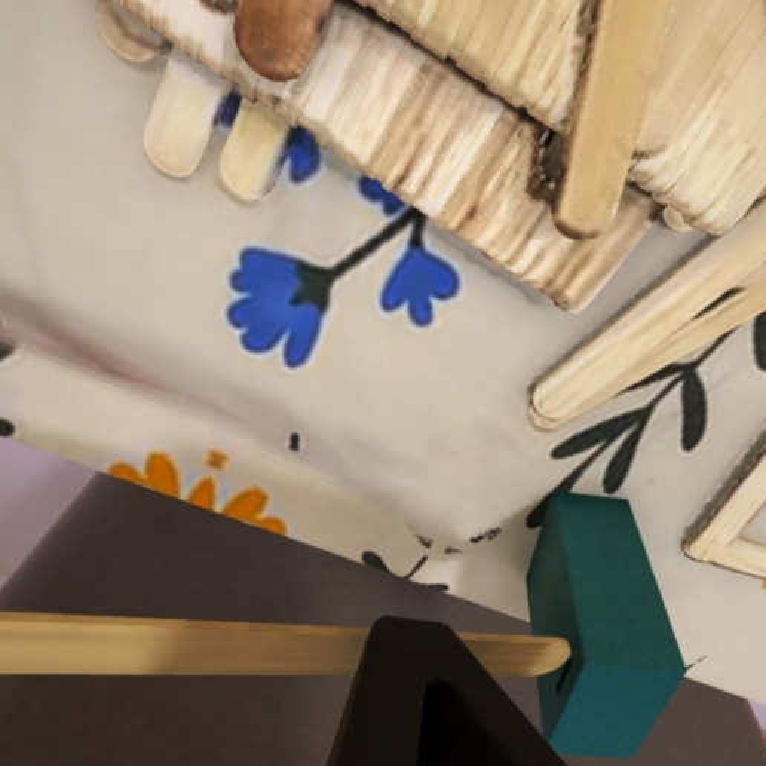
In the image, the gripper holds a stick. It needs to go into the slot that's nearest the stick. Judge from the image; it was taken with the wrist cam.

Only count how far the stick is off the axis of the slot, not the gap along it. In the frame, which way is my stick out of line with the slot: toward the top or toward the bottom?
top
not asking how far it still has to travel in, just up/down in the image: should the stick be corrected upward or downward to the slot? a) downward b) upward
a
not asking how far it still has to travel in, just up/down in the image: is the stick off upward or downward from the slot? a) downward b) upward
b
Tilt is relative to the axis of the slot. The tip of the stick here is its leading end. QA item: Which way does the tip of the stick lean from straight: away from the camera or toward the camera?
The tip leans 25° away from the camera.
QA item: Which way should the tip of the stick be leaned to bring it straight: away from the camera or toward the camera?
The tip should be leaned 25° toward the camera.
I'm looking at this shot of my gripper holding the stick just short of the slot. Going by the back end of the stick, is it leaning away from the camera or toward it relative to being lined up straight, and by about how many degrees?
Toward the camera, 25°
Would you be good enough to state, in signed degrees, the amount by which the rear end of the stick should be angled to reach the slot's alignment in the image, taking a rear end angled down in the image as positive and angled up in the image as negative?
-3°
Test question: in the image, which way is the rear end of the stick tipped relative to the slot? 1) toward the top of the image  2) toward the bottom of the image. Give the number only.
2
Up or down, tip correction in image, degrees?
Down 3°
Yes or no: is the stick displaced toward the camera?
Yes
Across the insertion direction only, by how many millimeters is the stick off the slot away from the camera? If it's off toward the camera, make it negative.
-7.0 mm
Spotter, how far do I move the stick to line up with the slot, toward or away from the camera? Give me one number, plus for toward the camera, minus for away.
-7.0 mm
